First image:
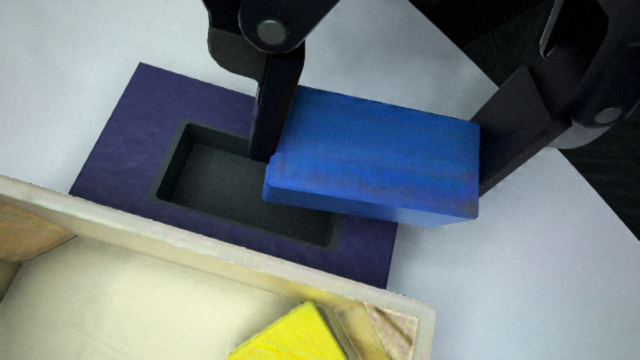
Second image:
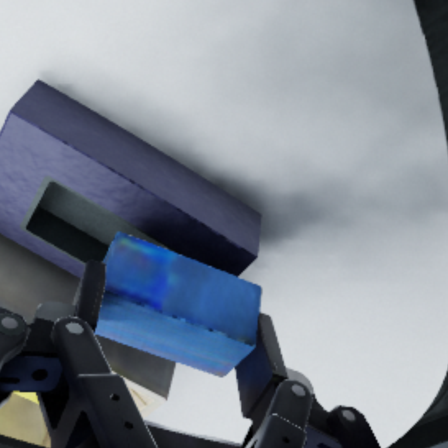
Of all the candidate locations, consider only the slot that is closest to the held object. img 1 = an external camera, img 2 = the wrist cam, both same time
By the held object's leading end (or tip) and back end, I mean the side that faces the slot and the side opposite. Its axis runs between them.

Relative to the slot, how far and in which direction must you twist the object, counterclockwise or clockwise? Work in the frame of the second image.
Twist it 8.6° clockwise.
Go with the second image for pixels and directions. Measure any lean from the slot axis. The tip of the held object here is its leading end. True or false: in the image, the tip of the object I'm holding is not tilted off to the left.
False
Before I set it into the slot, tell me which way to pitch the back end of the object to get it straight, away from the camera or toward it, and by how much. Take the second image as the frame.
Toward the camera by 8.5°
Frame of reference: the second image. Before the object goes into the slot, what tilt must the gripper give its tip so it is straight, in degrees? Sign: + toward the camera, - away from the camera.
-8.5°
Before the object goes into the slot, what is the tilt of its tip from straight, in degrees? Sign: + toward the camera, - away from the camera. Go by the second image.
+8.5°
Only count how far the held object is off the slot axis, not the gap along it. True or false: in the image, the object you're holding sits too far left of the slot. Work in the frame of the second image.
False
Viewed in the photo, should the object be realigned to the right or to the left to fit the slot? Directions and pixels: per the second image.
Left
